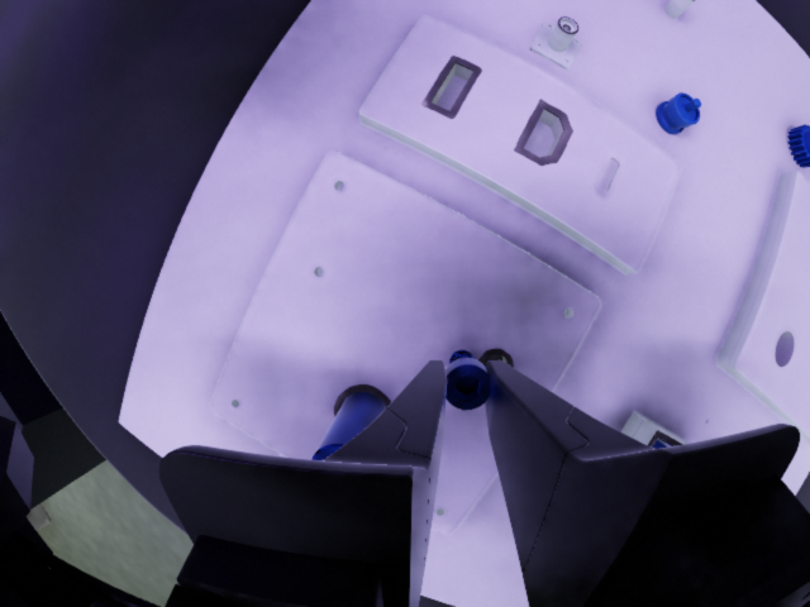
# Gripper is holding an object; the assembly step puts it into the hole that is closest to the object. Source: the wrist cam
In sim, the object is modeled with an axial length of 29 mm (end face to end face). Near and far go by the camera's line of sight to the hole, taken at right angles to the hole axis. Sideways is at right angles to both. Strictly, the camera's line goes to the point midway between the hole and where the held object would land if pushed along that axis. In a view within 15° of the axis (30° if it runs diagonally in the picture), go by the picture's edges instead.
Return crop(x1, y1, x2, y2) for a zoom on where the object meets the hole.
crop(380, 270, 540, 430)
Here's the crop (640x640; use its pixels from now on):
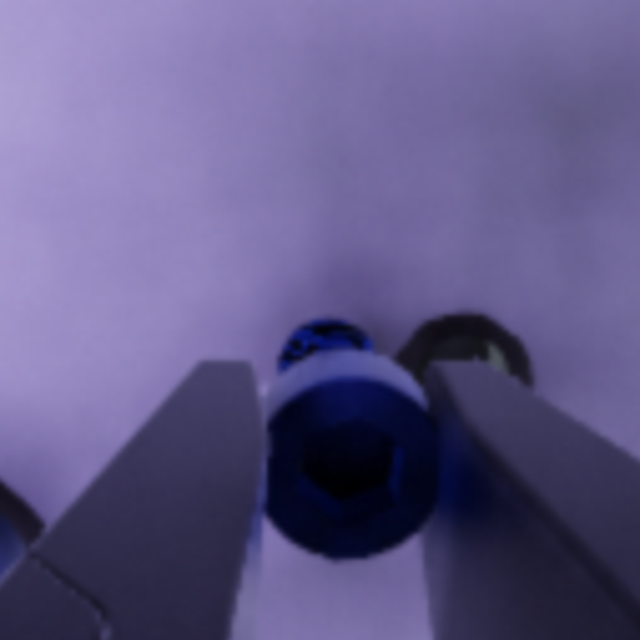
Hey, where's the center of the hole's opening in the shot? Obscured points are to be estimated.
(461, 386)
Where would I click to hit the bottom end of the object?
(327, 364)
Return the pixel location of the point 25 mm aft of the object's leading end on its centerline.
(342, 456)
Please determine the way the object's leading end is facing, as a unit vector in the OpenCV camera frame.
[0.10, -0.10, 0.99]
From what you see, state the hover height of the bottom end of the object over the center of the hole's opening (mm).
3.0 mm
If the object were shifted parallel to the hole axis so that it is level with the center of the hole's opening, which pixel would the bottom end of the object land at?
(324, 355)
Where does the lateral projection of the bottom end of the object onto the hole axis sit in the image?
(468, 395)
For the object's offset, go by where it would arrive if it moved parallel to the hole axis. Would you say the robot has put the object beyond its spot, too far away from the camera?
No
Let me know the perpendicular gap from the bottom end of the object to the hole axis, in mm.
12.4 mm
